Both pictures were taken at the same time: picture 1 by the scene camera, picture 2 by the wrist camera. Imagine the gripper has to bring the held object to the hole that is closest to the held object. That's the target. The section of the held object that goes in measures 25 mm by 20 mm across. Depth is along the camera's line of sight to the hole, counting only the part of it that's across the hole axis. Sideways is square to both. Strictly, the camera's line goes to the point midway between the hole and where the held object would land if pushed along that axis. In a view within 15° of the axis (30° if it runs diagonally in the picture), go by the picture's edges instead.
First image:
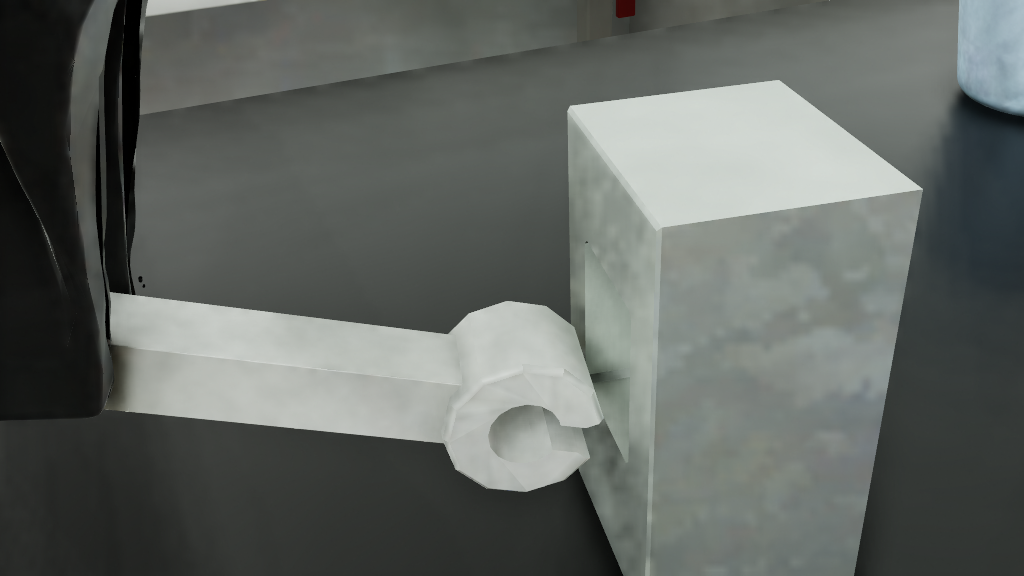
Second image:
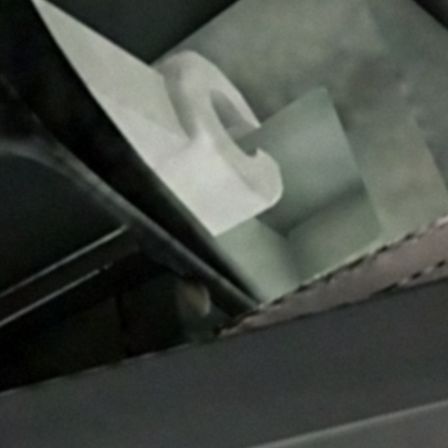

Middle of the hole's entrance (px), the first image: (606, 350)
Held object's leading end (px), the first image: (586, 403)
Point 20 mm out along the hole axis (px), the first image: (491, 369)
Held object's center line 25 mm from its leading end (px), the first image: (439, 387)
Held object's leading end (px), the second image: (215, 178)
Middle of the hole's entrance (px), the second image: (280, 199)
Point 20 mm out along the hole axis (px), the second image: (194, 137)
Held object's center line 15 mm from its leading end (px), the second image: (165, 150)
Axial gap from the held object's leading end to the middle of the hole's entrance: 5 mm
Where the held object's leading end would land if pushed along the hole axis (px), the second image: (237, 194)
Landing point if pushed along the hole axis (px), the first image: (617, 398)

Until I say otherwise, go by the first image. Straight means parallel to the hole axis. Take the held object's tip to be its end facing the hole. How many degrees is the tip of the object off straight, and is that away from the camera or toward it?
6°, away from the camera

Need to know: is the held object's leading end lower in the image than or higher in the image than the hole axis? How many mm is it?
8 mm lower

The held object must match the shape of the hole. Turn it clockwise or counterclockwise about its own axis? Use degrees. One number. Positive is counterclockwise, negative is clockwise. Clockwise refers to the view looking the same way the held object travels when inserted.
+1

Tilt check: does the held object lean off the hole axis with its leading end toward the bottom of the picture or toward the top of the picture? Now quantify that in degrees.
16° down

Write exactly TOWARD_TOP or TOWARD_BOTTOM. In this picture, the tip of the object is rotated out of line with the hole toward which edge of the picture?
TOWARD_BOTTOM

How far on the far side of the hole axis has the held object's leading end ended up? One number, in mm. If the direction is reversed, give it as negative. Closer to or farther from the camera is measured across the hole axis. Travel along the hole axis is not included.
-2

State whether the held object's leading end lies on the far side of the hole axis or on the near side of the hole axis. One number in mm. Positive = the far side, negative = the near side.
-2
